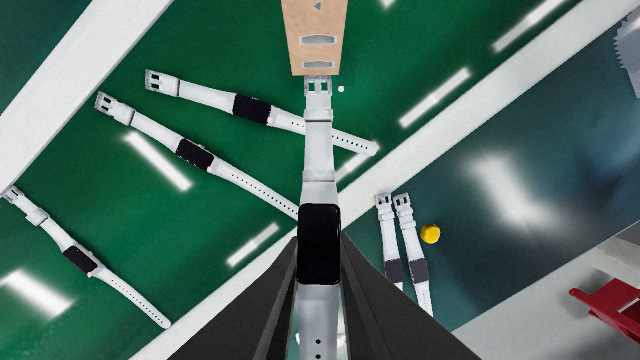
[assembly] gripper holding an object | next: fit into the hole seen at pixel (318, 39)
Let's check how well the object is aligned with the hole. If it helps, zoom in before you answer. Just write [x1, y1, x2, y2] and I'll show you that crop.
[230, 0, 410, 180]
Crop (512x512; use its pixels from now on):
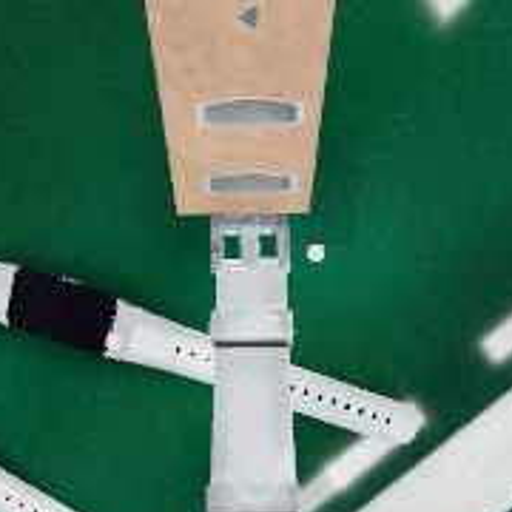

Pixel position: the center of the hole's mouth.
(250, 112)

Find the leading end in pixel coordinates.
(249, 214)

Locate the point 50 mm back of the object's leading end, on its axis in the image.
(247, 379)

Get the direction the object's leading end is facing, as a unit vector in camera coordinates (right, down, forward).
[0.00, -0.95, 0.31]

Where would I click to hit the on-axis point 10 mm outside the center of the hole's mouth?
(251, 141)

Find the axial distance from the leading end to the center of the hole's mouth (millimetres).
19 mm

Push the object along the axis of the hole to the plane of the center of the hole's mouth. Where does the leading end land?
(247, 160)

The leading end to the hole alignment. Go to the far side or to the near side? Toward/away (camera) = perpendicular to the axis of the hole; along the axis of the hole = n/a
near side

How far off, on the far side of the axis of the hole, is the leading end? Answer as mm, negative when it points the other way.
+14

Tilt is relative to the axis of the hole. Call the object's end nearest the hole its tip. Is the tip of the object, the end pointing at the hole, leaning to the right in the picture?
Yes

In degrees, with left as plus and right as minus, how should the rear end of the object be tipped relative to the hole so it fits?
-2°
